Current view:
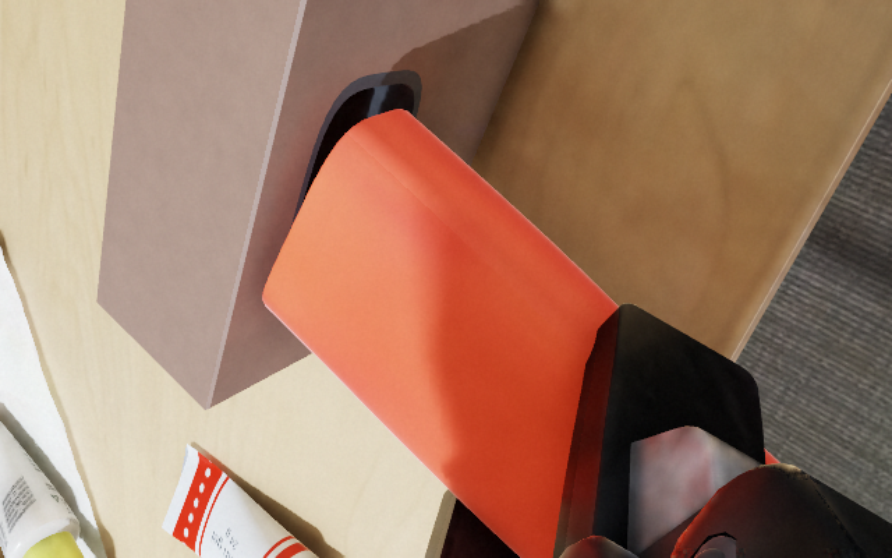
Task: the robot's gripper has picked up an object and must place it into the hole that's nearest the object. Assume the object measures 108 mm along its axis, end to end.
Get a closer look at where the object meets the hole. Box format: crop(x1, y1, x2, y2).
crop(140, 0, 680, 540)
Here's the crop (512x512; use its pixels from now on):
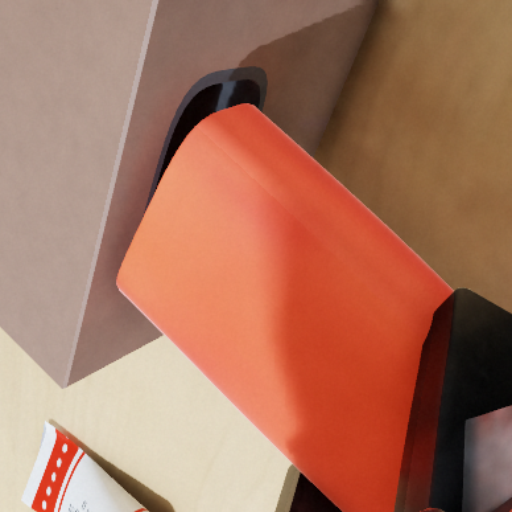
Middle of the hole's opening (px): x=197, y=187
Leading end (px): x=181, y=199
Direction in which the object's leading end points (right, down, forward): [-0.72, -0.67, 0.17]
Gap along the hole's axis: 4 mm
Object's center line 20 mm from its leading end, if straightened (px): x=267, y=267
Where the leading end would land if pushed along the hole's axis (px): x=166, y=188

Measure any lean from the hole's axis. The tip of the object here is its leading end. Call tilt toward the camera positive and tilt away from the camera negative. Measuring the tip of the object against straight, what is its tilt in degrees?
+10°

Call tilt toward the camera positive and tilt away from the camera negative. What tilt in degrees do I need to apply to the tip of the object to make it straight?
-10°

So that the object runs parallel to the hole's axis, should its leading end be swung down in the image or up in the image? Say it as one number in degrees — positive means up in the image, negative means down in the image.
-5

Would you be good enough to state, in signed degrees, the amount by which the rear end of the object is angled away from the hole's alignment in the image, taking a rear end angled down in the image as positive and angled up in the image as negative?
+5°

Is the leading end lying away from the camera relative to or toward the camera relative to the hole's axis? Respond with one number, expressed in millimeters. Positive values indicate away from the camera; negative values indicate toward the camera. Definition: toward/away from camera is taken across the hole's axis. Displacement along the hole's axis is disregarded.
-8
